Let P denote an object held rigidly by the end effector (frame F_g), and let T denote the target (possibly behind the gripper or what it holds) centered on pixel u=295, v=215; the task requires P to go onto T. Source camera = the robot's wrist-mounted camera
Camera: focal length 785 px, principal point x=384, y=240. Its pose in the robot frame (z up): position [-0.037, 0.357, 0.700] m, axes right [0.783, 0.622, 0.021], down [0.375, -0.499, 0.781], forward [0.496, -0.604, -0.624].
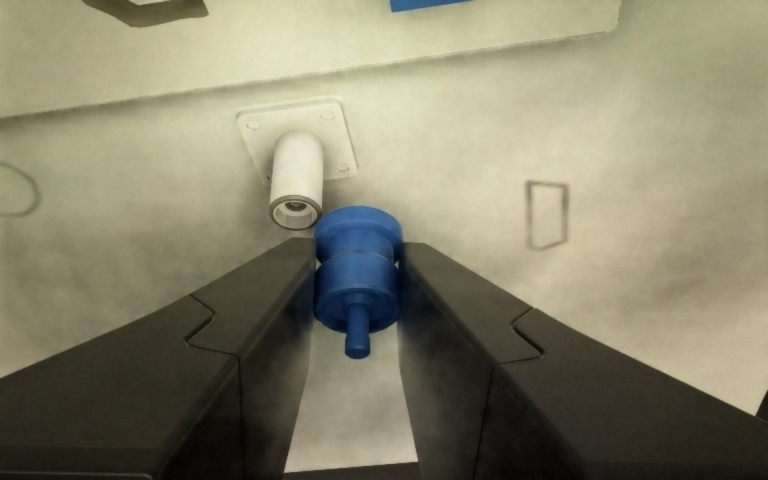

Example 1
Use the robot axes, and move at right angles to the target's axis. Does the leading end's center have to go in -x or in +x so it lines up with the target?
-x
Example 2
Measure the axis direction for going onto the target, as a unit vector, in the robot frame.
[0.00, 0.00, -1.00]
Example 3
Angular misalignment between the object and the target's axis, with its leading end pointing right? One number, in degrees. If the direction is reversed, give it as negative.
0
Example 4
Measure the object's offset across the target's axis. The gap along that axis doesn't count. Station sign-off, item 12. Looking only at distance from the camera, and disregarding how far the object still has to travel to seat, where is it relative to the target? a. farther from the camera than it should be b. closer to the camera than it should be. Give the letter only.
a
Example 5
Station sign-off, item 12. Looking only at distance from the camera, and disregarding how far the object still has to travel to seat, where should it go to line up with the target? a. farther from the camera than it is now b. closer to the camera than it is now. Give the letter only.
b
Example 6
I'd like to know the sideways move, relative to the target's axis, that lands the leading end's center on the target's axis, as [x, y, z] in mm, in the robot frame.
[-9.6, -3.7, 0.0]
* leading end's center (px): x=357, y=233
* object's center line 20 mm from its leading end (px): x=357, y=340
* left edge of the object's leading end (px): x=312, y=231
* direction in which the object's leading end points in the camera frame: [-0.02, -0.78, 0.63]
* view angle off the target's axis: 50°
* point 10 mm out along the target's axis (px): x=291, y=265
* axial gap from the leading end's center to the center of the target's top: 1.4 mm
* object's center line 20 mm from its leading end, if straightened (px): x=358, y=340
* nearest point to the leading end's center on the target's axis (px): x=294, y=222
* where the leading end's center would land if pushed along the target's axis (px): x=357, y=226
